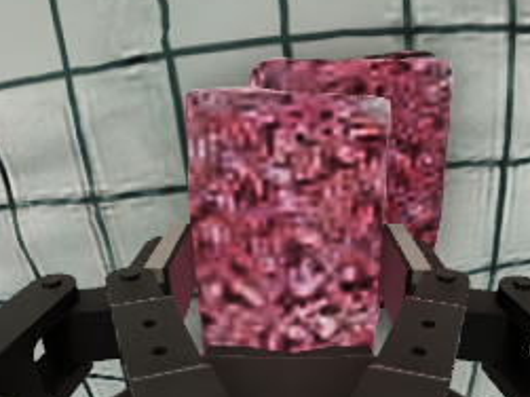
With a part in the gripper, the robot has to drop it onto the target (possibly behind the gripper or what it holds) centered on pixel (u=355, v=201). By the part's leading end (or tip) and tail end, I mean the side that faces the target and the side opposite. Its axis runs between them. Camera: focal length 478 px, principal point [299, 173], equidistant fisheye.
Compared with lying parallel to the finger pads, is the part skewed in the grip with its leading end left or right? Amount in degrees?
Can't tell exactly from this view: probably between 8° left and 22° right. I'd look again from closer, or from another side.

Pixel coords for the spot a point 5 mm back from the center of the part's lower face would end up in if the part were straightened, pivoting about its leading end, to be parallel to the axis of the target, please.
[287, 251]

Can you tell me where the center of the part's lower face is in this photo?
[287, 243]

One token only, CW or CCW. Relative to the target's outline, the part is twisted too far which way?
CW

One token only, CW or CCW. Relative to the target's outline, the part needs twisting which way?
CCW

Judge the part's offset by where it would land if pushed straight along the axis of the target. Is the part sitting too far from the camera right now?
Yes

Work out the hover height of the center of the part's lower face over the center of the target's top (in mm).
8 mm

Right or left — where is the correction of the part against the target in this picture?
Right

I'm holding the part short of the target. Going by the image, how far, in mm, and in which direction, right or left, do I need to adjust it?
24 mm, right

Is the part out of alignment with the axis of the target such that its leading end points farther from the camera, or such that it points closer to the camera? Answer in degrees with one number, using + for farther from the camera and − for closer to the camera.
8

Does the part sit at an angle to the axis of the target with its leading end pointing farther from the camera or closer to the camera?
farther

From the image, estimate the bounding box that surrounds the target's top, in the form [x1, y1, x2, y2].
[255, 59, 456, 315]

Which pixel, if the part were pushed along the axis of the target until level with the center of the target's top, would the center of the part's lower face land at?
[287, 231]

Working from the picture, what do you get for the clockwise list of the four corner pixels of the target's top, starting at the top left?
[255, 60], [456, 59], [428, 307], [269, 315]
